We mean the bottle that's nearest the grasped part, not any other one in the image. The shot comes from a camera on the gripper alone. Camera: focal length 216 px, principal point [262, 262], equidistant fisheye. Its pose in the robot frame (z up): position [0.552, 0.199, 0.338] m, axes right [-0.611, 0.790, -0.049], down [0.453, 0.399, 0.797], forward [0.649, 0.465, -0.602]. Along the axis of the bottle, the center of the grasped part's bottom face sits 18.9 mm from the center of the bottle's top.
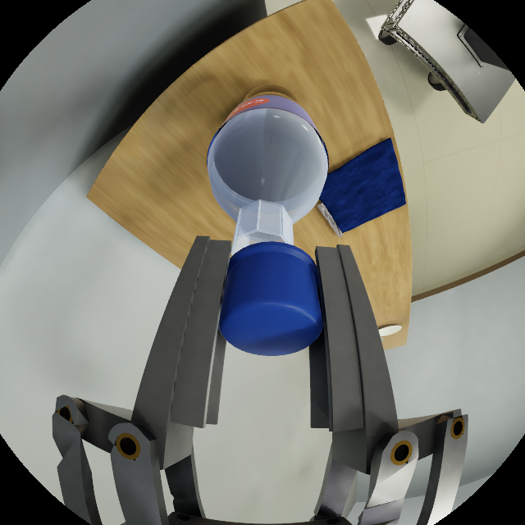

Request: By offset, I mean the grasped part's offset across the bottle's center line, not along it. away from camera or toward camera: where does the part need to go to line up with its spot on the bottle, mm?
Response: away from camera, 7 mm
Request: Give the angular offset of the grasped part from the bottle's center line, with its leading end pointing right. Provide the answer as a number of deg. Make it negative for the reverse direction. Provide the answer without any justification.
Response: -0.2
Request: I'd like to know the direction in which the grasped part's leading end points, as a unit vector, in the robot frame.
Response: [0.17, 0.12, -0.98]
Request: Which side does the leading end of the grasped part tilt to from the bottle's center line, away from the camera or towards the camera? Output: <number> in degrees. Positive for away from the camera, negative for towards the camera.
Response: +12.1
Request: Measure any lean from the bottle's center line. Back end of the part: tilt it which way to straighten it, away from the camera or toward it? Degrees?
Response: Away from the camera, 12.1°
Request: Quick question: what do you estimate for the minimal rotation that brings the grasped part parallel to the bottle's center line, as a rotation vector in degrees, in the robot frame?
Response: [-7, 10, 0]
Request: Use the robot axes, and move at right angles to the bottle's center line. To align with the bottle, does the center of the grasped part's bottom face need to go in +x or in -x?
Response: +x
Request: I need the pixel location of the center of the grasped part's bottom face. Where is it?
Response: [271, 280]
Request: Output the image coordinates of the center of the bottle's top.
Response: [261, 251]
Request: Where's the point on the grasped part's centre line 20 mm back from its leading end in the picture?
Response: [270, 328]
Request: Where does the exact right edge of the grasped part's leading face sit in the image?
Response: [317, 282]
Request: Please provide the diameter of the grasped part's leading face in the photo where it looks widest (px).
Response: 94 px
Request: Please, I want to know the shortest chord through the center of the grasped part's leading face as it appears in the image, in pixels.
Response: 67 px
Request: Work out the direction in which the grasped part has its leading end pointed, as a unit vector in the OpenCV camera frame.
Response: [0.04, -0.65, 0.76]
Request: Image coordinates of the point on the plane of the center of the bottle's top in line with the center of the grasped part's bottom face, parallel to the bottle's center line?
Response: [272, 241]
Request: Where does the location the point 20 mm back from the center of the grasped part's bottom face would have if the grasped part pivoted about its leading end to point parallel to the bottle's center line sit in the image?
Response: [269, 334]
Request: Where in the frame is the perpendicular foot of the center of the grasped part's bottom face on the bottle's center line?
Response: [259, 289]
